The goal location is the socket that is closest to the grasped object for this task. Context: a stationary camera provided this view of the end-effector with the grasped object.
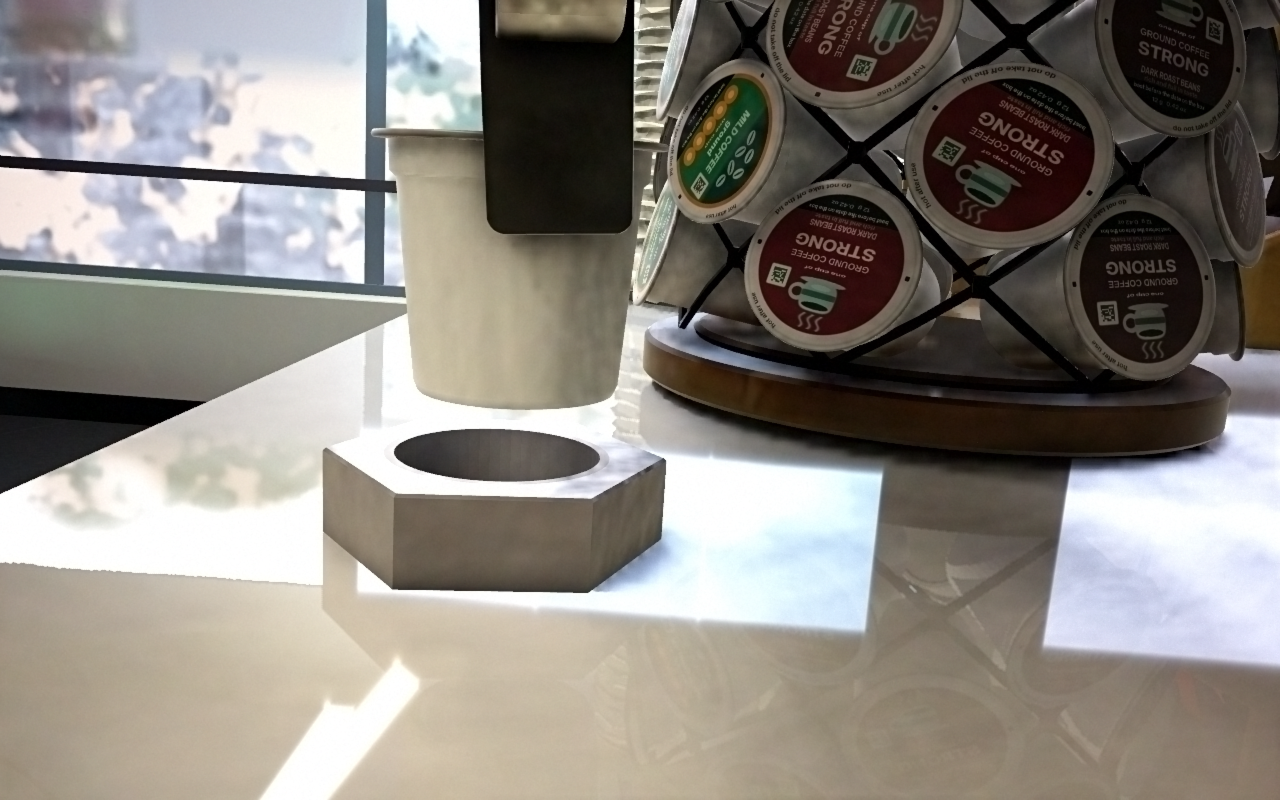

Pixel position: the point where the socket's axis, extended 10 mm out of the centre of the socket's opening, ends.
[500, 402]

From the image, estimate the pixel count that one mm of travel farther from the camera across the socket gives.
1.3

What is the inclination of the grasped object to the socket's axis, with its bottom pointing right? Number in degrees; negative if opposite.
+1

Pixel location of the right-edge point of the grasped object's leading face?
[615, 393]

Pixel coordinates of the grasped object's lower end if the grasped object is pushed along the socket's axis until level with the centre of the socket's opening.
[512, 468]

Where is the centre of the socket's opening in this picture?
[498, 452]

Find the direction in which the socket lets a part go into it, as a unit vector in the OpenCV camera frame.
[-0.06, 0.98, 0.20]

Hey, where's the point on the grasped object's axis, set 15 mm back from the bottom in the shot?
[518, 308]

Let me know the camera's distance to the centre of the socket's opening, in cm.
20.6 cm

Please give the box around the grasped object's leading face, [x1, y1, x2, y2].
[414, 371, 615, 412]

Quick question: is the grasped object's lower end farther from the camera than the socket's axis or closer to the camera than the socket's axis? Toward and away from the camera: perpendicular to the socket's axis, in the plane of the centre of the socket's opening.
closer

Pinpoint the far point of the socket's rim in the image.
[499, 428]

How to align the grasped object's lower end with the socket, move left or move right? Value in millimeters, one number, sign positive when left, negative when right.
+2.9

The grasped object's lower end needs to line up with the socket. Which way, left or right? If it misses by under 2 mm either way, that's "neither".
left

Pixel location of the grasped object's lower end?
[516, 390]

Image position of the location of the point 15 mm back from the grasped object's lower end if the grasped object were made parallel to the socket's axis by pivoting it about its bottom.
[519, 308]
